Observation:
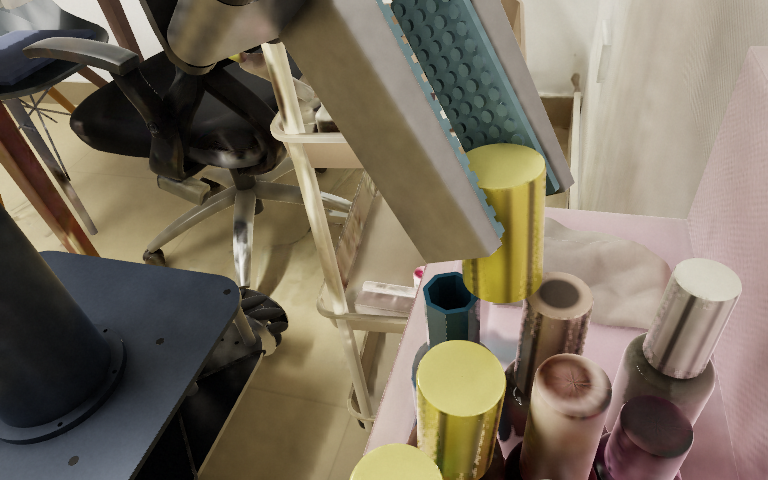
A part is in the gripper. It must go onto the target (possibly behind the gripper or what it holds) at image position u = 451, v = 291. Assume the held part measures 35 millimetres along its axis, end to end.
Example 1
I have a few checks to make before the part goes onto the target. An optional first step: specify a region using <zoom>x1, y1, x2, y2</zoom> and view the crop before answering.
<zoom>300, 130, 580, 410</zoom>
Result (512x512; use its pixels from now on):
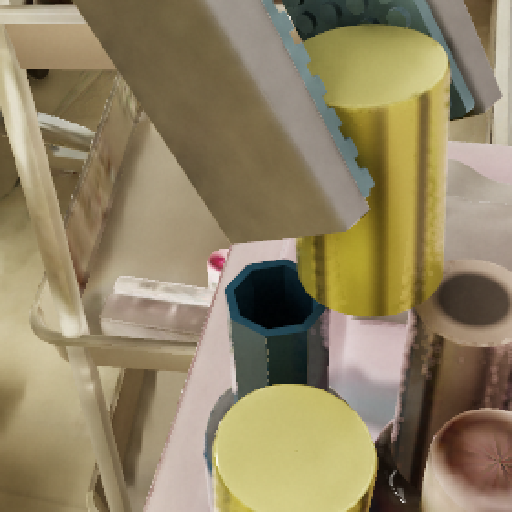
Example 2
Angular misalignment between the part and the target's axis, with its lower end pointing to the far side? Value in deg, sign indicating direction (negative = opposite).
-3.6
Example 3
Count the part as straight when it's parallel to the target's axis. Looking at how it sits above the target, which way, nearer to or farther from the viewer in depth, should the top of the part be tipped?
Toward the viewer
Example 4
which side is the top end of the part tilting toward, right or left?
left
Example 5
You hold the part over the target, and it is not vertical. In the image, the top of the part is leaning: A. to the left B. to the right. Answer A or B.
A
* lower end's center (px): (369, 267)
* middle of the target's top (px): (276, 296)
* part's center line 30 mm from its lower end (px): (364, 95)
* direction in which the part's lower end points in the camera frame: [0.16, 0.78, 0.61]
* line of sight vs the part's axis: 47.3°
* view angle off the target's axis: 42.0°
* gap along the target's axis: 6 mm
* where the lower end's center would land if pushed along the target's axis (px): (367, 294)
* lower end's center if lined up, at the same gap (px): (275, 269)
